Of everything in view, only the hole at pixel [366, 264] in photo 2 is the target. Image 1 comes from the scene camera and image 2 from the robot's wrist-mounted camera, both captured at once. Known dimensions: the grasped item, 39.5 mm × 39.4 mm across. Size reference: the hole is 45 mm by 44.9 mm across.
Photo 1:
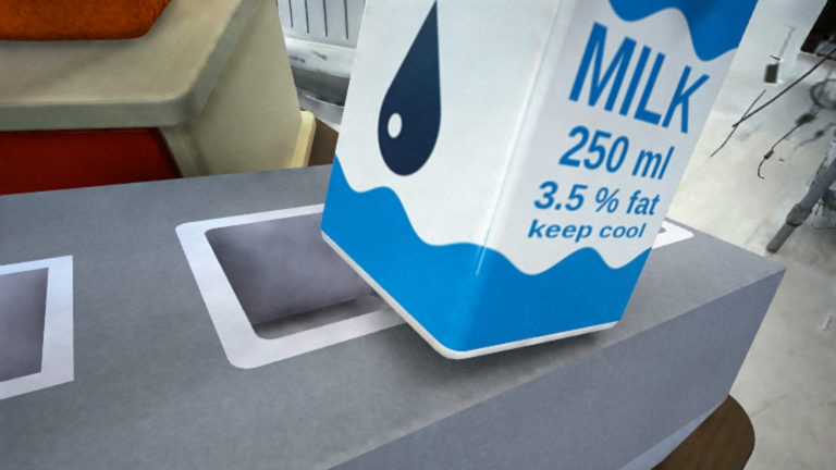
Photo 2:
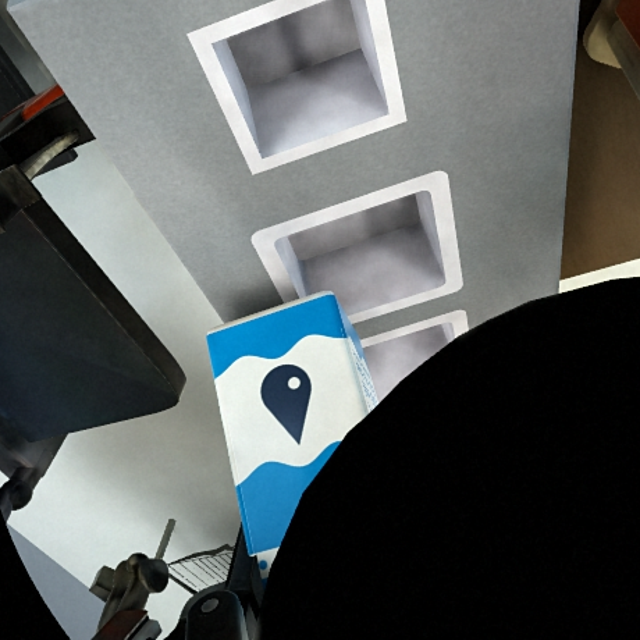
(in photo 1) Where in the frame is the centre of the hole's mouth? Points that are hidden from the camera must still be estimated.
(335, 254)
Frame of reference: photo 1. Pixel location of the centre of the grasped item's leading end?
(462, 285)
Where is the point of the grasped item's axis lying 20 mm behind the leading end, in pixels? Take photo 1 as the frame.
(497, 175)
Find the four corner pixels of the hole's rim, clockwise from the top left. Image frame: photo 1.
(201, 229), (379, 203), (483, 281), (260, 343)
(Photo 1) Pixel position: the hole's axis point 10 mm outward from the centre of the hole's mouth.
(336, 211)
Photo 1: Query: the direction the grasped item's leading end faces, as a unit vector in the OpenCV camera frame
[-0.25, 0.92, 0.31]
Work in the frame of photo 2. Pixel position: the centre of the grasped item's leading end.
(285, 329)
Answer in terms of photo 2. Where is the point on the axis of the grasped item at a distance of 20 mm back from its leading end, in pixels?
(299, 389)
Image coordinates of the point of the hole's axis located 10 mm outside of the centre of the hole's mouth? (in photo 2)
(374, 290)
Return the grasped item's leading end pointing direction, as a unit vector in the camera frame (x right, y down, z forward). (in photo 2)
[-0.23, -0.87, 0.44]
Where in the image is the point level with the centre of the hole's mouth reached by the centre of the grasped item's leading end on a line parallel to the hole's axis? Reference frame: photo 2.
(281, 313)
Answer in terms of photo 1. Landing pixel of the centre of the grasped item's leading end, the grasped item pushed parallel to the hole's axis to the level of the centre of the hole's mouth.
(458, 315)
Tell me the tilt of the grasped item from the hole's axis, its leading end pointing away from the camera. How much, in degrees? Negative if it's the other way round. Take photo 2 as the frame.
-11
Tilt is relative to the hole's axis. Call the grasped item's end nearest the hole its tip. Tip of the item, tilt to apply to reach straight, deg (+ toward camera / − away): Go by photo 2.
-11°
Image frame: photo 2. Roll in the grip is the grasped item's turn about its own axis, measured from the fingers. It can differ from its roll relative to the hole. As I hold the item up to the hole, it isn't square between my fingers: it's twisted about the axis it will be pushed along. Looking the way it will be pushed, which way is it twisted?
Counterclockwise
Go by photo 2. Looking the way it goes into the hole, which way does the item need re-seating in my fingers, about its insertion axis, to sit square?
Clockwise
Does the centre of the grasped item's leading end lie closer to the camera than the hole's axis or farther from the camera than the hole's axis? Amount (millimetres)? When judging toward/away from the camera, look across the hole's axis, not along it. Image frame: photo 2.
13.4 mm farther
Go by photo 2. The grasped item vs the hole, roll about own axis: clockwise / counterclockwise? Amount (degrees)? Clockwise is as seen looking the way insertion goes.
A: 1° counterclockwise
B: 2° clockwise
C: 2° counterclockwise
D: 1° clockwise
C
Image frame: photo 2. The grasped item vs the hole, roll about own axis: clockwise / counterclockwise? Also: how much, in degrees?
2° counterclockwise
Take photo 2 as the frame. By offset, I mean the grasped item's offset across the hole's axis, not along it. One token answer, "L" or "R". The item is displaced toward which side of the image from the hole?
L
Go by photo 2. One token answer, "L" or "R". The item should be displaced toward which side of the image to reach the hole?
R
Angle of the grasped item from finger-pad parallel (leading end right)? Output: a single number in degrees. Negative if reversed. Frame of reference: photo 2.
1
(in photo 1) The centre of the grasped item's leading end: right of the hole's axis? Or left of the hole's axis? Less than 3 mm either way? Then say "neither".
Right
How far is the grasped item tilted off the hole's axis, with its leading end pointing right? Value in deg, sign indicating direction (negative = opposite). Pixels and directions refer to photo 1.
-10
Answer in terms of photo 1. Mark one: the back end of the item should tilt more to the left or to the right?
left
